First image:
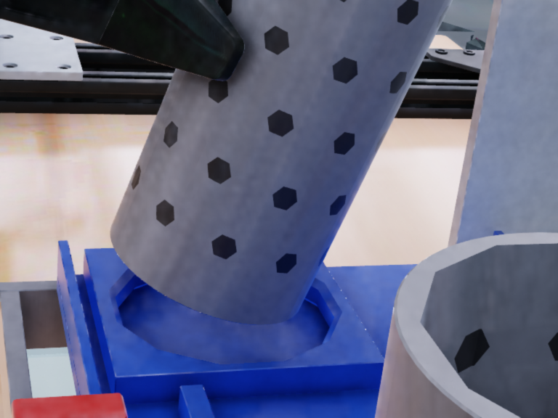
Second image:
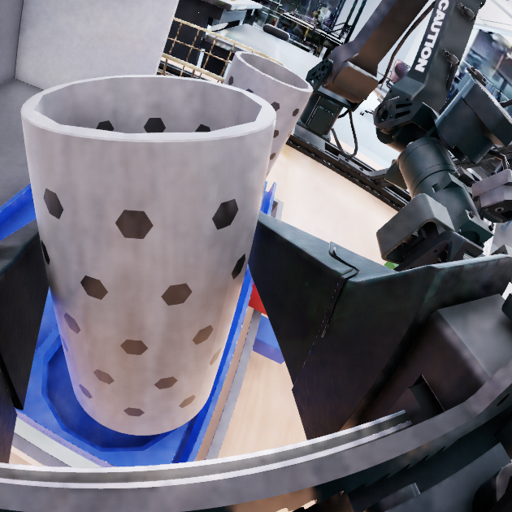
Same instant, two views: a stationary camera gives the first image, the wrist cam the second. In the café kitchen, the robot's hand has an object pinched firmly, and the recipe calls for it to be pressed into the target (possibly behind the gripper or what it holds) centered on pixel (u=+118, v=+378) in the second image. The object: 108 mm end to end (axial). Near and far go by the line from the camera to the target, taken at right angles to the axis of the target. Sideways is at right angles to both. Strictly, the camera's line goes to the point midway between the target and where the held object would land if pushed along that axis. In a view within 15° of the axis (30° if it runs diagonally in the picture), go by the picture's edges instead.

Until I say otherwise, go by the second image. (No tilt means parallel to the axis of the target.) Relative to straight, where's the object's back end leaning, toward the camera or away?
It's leaning away from the camera.
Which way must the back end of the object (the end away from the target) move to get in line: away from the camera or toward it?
Toward it
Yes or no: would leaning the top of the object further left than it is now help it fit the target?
no
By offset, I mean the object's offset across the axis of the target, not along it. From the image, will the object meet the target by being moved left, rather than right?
Yes
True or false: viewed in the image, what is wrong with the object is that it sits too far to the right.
True
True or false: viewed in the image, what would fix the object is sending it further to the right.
False
